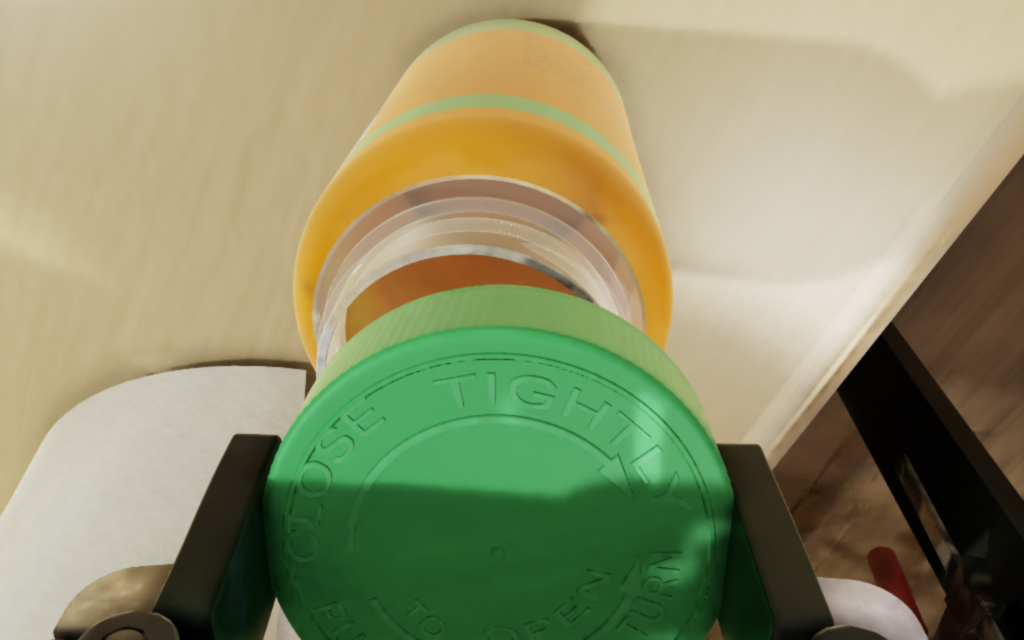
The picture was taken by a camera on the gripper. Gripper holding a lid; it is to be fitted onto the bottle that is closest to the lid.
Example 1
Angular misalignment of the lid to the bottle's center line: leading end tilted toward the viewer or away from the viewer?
away
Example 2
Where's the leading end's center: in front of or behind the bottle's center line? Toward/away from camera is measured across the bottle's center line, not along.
in front
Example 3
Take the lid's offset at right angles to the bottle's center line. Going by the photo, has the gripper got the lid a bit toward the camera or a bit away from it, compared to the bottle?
A bit toward the camera, 0.9 mm.
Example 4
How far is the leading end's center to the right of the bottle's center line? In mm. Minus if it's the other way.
7.5
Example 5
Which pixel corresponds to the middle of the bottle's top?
(471, 389)
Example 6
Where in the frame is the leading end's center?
(502, 487)
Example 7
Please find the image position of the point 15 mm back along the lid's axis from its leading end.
(498, 539)
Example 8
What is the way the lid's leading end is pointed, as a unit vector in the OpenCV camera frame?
[0.03, -0.34, 0.94]
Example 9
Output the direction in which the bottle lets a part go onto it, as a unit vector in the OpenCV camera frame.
[0.04, -0.47, 0.88]
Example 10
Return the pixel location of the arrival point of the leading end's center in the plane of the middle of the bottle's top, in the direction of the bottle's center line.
(510, 389)
